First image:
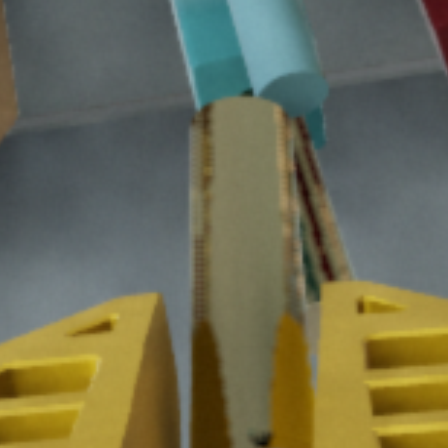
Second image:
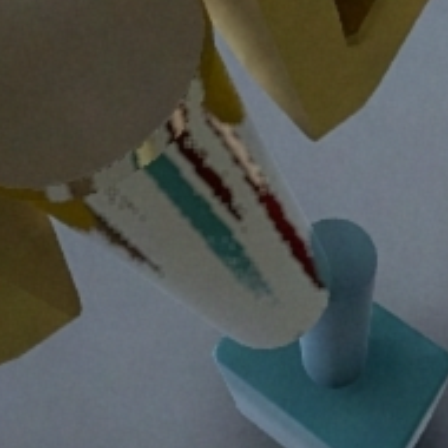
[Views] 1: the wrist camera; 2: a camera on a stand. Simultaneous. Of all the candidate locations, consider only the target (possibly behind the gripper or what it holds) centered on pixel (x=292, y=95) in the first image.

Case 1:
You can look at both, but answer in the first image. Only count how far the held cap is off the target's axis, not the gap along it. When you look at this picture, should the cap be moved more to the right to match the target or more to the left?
right

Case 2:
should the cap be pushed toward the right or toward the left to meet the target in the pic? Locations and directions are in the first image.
toward the right

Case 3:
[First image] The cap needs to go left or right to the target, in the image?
Right

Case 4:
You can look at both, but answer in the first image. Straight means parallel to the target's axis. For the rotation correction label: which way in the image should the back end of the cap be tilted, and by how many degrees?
Right, 10°

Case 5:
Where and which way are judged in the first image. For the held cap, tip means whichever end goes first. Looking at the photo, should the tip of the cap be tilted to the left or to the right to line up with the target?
To the left.

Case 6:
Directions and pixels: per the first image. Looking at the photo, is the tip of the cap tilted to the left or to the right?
To the right.
